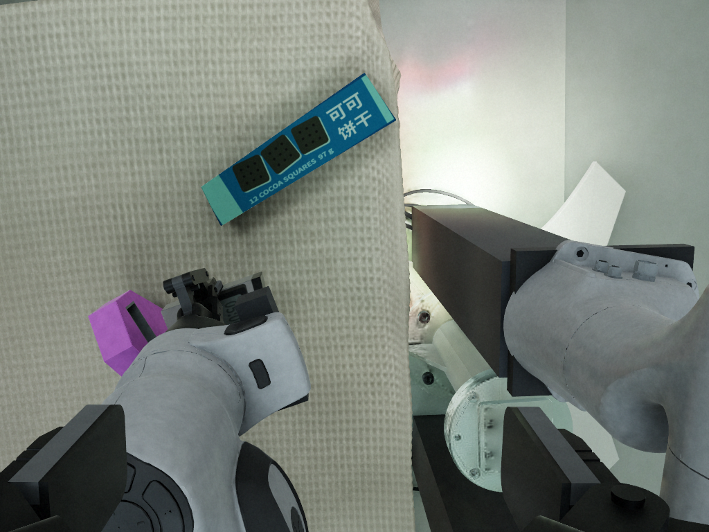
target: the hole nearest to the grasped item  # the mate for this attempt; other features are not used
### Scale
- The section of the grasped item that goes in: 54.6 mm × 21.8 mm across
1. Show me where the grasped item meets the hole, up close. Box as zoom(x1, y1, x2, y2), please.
zoom(110, 240, 280, 410)
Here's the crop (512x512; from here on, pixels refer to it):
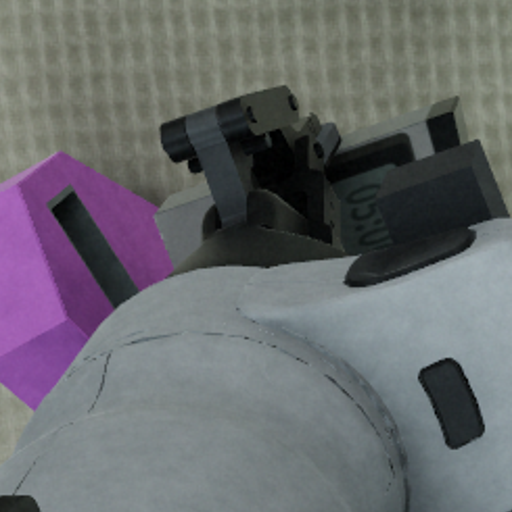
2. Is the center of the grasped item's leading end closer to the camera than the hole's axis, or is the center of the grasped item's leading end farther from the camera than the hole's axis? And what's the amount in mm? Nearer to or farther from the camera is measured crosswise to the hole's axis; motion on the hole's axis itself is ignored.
6.1 mm farther
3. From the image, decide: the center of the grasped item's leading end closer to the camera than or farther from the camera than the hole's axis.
farther
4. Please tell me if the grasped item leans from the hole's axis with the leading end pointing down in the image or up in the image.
up
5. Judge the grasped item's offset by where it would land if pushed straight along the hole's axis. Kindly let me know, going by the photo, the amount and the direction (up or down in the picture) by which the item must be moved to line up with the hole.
Up, 13.9 mm
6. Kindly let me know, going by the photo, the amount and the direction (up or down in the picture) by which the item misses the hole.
Down, 13.9 mm
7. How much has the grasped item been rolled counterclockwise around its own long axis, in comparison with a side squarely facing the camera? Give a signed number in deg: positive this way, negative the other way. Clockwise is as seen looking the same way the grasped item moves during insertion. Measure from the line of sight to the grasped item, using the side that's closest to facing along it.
14.6
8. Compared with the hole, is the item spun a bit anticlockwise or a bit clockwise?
anticlockwise
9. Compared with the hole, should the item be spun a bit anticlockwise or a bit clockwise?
clockwise
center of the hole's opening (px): (110, 274)
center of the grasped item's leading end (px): (189, 278)
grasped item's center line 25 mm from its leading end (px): (260, 256)
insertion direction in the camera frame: [-0.88, 0.48, 0.04]
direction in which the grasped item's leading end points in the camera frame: [-0.96, 0.29, 0.03]
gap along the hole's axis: 20.1 mm
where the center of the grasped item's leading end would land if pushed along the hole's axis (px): (137, 307)
